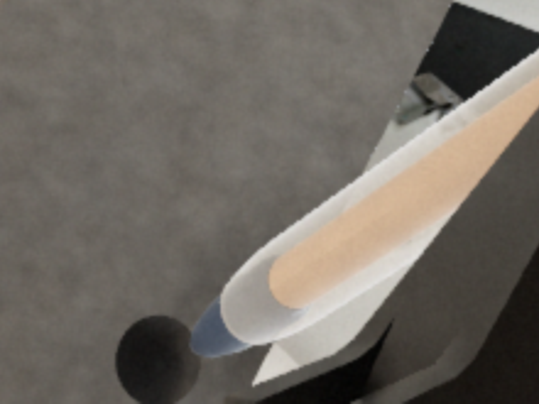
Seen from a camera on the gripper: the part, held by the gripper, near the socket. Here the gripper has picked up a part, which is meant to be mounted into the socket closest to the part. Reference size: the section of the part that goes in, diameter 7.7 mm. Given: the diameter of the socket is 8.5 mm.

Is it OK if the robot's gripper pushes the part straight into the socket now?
Not yet. Tilt the part's tail end 6.1° down in the image and 5.6° towards the camera, pivoting on its leading end. Then guide it straight in.
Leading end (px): [197, 345]
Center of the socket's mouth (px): [158, 360]
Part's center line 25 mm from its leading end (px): [329, 257]
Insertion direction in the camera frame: [-0.54, 0.38, 0.75]
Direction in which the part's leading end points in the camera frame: [-0.57, 0.49, 0.66]
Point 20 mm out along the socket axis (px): [243, 326]
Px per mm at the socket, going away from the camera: 10.0
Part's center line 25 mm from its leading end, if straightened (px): [317, 297]
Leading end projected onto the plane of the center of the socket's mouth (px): [156, 362]
